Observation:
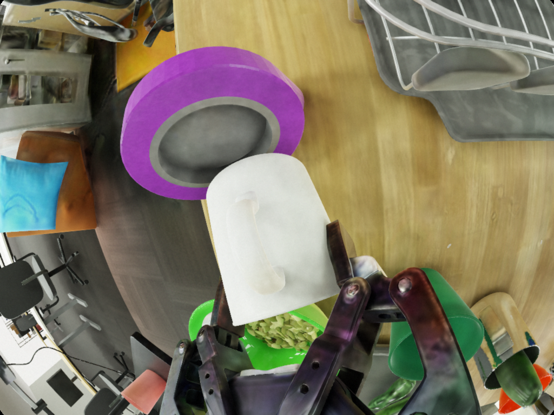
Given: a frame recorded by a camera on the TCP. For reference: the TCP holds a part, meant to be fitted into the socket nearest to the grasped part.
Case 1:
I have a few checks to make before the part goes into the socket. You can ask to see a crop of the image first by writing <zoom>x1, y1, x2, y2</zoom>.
<zoom>70, 80, 380, 390</zoom>
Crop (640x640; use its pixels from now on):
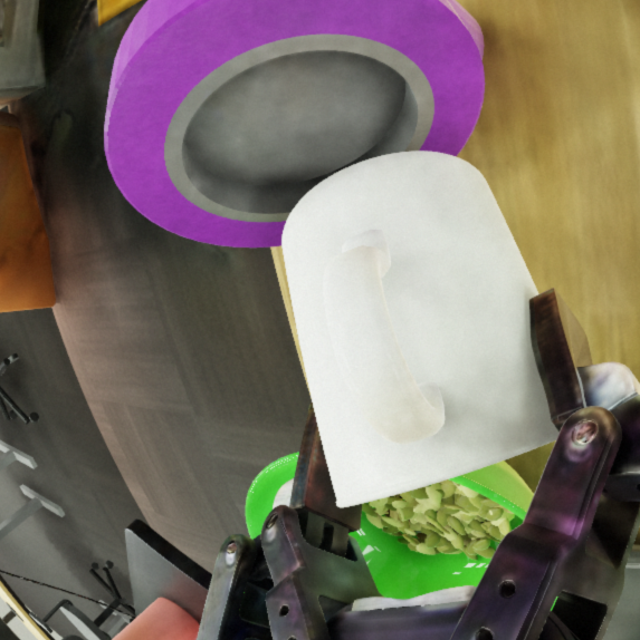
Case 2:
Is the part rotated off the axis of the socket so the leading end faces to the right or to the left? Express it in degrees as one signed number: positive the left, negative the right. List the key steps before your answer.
Leading end at (382, 209)
50 mm back along its center line: (430, 355)
If it were straight, that would be at (433, 354)
The difference has a component of 3.0 px to the left
At about 3.56 px/mm, that's 3.0 / 3.56 = 0.8 mm
Its tail end leans asin(0.8 / 50) = 1° that way, so its leading end points to the right
Answer: -1
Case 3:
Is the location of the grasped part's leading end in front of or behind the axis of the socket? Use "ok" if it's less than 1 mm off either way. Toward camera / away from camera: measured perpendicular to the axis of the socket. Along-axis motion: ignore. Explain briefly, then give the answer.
Leading end at (382, 209), socket at (302, 144)
Gap along the axis ≈ 11.4 mm
Pushed straight in, it lands at (373, 181)
Its miss has a component of 56.5 px away from the viewer
Scale that way ≈ 1.98 px/mm
Offset = 56.5 / 1.98 = 28.5 mm
Answer: behind
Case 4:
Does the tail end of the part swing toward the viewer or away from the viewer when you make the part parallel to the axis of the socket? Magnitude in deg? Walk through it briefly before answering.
If it were straight, the part would be seen about 59° from end-on
It's seen about 59° from end-on
Its tail end leans 59 - 59 = 0°
Answer: 0°
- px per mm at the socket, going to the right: 3.5
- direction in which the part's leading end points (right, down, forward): [-0.30, -0.86, 0.40]
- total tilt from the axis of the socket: 1°
